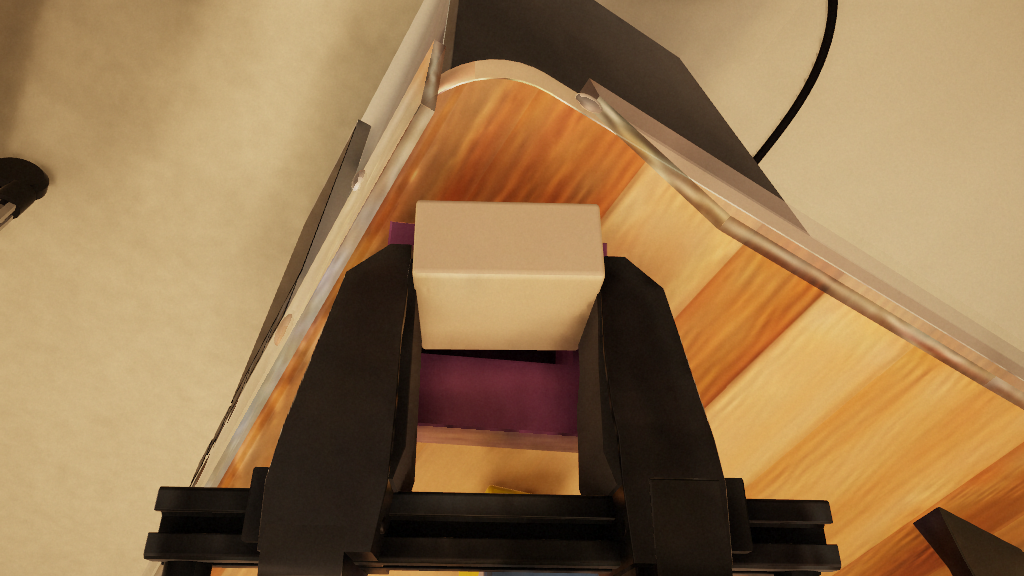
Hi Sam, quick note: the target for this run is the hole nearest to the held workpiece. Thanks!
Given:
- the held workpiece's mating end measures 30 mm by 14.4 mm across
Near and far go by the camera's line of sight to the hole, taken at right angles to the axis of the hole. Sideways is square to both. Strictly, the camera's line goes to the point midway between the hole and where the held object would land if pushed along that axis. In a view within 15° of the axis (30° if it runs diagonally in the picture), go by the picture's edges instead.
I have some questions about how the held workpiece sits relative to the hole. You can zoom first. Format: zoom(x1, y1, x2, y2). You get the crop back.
zoom(380, 140, 650, 410)
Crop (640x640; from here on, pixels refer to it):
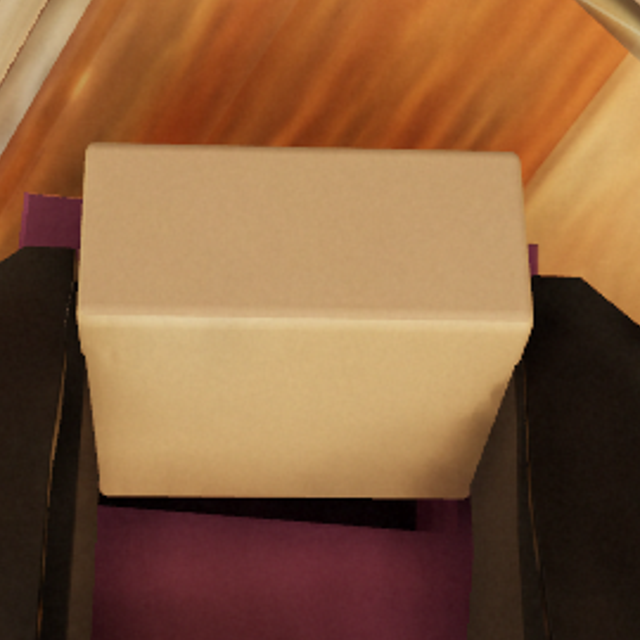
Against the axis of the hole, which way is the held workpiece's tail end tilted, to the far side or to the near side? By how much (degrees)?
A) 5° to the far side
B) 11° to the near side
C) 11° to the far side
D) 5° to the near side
A
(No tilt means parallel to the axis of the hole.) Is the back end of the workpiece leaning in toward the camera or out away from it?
away
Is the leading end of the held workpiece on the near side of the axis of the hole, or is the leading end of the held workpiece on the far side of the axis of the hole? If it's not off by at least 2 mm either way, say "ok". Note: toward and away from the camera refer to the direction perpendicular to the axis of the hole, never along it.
ok
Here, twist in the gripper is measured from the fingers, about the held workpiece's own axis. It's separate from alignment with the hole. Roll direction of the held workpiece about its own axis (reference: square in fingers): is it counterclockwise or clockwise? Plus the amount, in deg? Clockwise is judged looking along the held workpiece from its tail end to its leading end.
1° counterclockwise
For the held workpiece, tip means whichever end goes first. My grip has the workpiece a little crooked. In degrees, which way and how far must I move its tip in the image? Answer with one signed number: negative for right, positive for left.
6°
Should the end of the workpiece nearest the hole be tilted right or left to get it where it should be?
left
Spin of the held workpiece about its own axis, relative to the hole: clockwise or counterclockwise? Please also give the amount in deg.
3° counterclockwise
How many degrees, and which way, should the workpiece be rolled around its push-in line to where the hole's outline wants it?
3° clockwise.
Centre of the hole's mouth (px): (280, 433)
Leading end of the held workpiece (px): (285, 421)
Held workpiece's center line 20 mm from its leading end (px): (298, 307)
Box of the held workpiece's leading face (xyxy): [99, 343, 469, 503]
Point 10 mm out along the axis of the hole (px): (295, 395)
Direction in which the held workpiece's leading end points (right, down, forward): [-0.06, 0.45, 0.89]
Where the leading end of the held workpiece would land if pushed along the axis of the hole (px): (281, 431)
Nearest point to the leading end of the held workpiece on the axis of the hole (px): (284, 423)
